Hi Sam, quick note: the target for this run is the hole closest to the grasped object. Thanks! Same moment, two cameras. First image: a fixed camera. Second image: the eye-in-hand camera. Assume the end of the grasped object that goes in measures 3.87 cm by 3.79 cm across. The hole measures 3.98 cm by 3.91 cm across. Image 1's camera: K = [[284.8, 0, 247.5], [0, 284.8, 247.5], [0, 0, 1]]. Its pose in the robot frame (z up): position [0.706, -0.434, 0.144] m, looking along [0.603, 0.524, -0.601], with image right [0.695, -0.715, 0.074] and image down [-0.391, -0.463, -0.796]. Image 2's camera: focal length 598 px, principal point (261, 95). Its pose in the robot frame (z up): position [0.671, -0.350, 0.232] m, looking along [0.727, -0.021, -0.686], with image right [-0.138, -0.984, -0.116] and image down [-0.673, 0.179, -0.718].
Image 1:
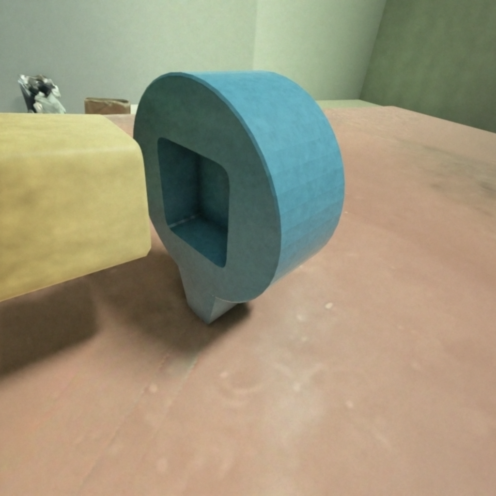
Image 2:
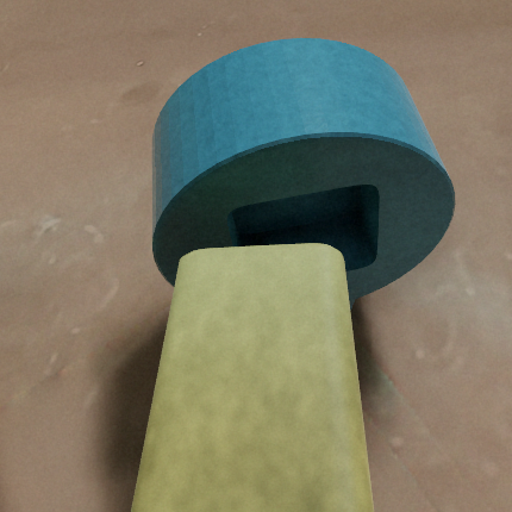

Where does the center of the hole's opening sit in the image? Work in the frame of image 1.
(191, 204)

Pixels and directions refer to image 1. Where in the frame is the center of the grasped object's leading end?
(130, 184)

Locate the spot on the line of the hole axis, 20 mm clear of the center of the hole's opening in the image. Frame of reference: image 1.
(140, 223)

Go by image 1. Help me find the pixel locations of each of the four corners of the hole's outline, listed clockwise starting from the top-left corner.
(155, 133), (230, 168), (226, 272), (166, 227)

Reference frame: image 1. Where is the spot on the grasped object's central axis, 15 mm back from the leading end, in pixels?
(79, 191)

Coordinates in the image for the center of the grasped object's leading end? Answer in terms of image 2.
(268, 287)

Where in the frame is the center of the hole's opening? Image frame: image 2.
(306, 239)

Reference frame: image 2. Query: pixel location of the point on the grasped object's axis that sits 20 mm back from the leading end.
(266, 371)

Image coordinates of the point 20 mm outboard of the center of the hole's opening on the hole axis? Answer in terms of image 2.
(322, 309)

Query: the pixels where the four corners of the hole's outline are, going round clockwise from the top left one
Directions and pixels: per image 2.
(222, 209), (379, 180), (377, 265), (245, 290)

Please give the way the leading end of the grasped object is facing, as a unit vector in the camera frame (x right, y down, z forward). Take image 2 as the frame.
[0.03, -0.65, 0.76]

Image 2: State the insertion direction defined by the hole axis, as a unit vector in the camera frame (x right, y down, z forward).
[-0.14, -0.67, 0.73]

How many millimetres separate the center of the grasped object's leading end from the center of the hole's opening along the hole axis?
15.6 mm

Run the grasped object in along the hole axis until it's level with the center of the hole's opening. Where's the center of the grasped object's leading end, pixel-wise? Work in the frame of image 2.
(259, 232)

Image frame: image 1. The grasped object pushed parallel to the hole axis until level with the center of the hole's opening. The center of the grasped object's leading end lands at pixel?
(170, 173)

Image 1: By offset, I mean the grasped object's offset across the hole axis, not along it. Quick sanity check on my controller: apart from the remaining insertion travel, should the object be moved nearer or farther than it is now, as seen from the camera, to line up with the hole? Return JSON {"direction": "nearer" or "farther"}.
{"direction": "nearer"}

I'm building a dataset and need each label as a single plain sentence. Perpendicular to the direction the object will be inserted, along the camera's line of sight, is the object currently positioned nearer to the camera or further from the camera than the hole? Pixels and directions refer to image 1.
It is positioned further from the camera.

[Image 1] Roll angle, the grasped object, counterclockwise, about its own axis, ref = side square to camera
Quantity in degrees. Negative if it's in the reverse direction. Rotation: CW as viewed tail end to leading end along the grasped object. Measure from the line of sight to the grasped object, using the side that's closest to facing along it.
-23.2

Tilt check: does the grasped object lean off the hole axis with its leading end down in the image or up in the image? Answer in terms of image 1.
Down

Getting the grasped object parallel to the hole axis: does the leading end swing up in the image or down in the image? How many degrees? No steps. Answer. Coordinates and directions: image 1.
Up, 7.6 degrees

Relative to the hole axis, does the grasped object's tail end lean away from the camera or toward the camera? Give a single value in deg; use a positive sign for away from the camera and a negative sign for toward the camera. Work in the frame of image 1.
+6.5

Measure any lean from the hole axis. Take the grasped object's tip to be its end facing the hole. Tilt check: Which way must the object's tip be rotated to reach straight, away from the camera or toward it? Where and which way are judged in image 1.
The tip must be rotated 6.5° away from the camera.
